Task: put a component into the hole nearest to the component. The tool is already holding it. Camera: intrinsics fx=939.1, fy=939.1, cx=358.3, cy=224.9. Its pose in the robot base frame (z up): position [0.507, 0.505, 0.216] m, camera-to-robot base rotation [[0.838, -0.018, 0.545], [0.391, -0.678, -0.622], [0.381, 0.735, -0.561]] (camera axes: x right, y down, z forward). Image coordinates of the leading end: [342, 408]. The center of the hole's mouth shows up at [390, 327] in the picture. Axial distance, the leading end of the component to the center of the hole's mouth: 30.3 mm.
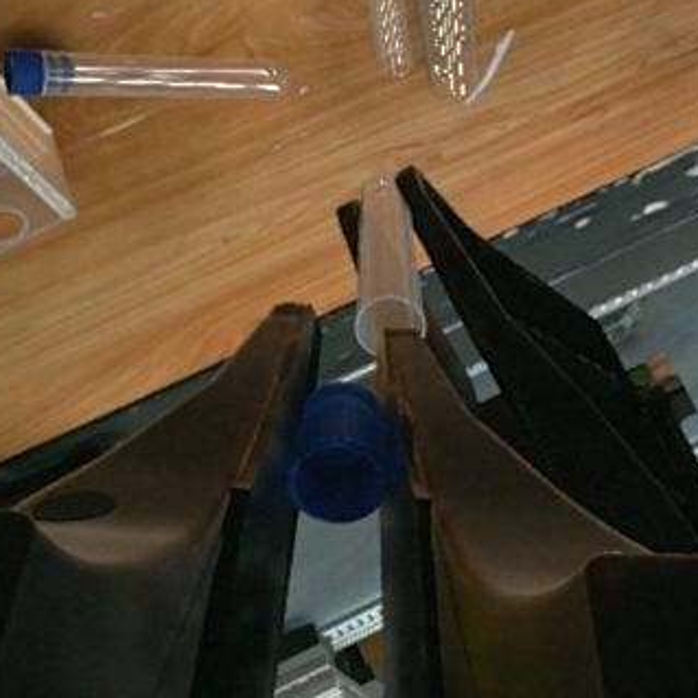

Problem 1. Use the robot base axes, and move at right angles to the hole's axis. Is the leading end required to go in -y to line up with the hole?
no
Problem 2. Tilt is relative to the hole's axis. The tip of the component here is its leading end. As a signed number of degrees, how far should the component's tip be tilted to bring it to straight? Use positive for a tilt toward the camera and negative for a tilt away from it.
-2°
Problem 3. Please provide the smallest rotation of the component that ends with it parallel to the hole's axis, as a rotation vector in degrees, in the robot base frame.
[-2, 0, -1]
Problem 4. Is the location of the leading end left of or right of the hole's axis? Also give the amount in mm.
left, 7.4 mm
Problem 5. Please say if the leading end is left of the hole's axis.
yes
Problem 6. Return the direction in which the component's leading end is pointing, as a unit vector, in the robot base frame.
[0.53, -0.30, -0.79]
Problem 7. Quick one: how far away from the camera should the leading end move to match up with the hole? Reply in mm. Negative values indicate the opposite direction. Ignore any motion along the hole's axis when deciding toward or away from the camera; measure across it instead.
+2.5
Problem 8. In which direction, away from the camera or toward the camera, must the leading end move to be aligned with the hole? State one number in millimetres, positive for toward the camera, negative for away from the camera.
-2.5
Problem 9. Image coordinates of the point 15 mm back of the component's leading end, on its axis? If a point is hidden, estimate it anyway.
[337, 475]
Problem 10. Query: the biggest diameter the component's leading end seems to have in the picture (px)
77 px
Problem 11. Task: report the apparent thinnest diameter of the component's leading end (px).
64 px
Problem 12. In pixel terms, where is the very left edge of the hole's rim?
[357, 327]
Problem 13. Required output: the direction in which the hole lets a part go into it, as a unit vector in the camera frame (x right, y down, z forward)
[0.01, -0.35, 0.94]
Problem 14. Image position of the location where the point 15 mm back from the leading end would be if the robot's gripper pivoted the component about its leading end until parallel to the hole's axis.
[339, 471]
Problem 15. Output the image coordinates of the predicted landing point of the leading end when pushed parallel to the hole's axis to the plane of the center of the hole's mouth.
[347, 314]
